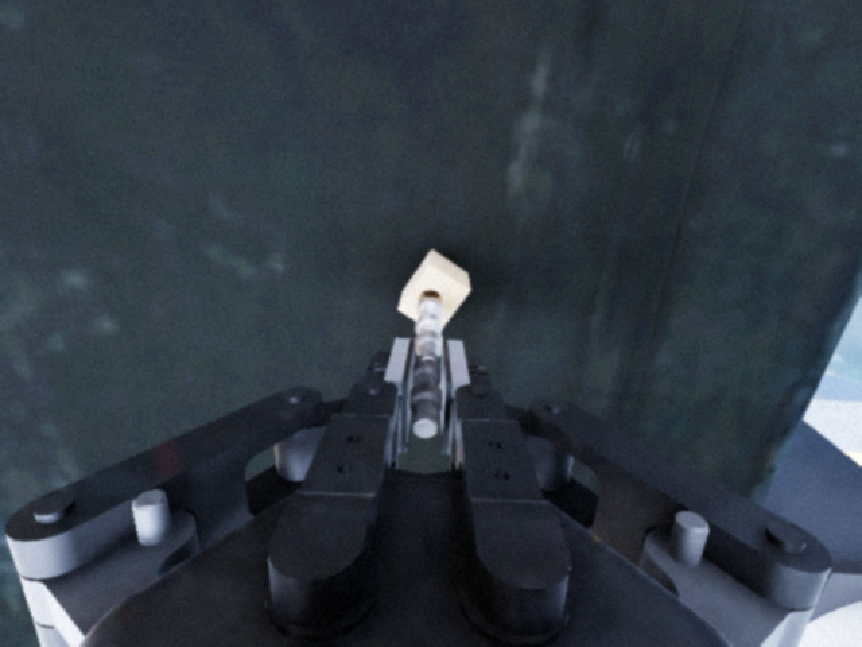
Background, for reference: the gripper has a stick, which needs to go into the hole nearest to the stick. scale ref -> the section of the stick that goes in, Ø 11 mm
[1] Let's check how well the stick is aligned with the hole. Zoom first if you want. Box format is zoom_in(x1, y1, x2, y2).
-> zoom_in(400, 240, 540, 380)
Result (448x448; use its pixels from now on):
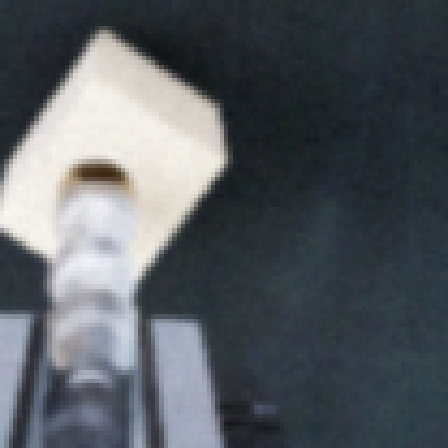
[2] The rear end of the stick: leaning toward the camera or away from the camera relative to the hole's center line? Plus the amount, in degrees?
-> away, 5.9°
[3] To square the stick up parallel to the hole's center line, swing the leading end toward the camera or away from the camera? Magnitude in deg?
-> away, 5.9°
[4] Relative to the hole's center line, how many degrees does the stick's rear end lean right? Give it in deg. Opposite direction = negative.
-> +1.6
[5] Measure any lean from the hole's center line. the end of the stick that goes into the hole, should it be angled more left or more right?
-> right
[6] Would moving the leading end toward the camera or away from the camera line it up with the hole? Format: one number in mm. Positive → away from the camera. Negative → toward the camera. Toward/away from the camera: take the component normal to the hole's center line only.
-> -1
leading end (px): [95, 215]
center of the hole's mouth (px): [96, 200]
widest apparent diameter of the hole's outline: 84 px
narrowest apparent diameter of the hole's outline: 79 px
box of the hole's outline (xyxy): [55, 160, 138, 239]
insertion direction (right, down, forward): [0.04, -0.38, 0.92]
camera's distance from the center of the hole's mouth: 20.4 cm
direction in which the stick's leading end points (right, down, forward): [0.02, -0.48, 0.88]
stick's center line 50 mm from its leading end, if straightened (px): [77, 380]
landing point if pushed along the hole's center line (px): [96, 203]
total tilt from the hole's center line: 6.1°
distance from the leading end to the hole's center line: 1 mm
